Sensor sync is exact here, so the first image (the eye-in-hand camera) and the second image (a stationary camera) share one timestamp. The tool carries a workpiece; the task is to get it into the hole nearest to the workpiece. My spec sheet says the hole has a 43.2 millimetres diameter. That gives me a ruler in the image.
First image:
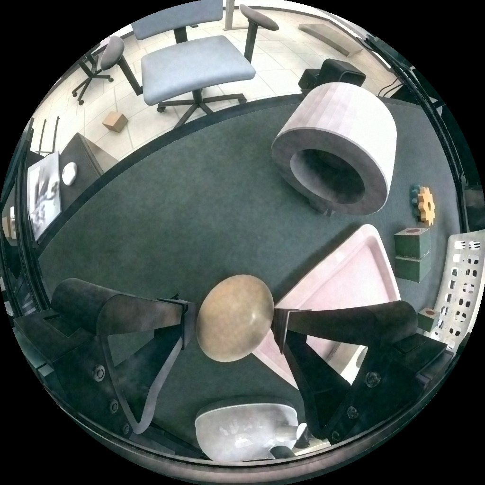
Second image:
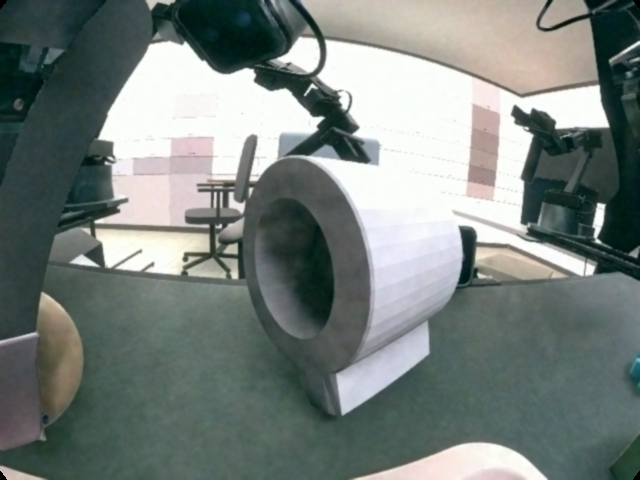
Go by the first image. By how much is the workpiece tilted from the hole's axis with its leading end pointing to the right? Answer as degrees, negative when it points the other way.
-3
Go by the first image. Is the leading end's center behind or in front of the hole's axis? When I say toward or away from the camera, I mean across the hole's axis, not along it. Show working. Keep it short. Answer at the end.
The first image: leading end at [256, 278], hole at [326, 179]
The second image: leading end at [77, 335], hole at [286, 269]
Let g be the gap along the axis, d the offset away from the first image's camera, and s the offset to the right in the first image
s ≈ -7.1 mm
In the first image it looks 57.8 mm out along the axis: 0.84 g + 0.55 d + 0.02 s = 57.8
In the second image it looks 8.3 mm across the axis (down is positive): 0.99 d + 0.1 s = 8.3
Solving: g = 63.0 mm, d = 9.1 mm
Answer: Behind
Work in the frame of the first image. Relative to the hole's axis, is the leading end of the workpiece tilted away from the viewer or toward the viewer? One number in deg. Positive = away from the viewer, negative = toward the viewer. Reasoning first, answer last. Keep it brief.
If it were straight, the workpiece would be seen about 97° from end-on
It's seen about 106° from end-on
Its rear end leans 106 - 97 = 9° away from the viewer, so its leading end points toward the viewer
Answer: -9
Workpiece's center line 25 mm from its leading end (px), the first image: [236, 315]
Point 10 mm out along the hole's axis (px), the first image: [319, 194]
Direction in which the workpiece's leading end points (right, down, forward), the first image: [0.43, -0.90, -0.12]
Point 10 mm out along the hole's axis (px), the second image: [256, 275]
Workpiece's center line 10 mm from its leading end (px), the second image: [48, 345]
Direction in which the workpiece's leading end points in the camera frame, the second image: [0.71, -0.24, 0.66]
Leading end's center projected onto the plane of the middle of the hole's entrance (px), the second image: [278, 296]
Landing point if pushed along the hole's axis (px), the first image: [311, 181]
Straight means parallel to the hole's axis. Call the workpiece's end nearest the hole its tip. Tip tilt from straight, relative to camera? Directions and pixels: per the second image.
2° away from the camera.
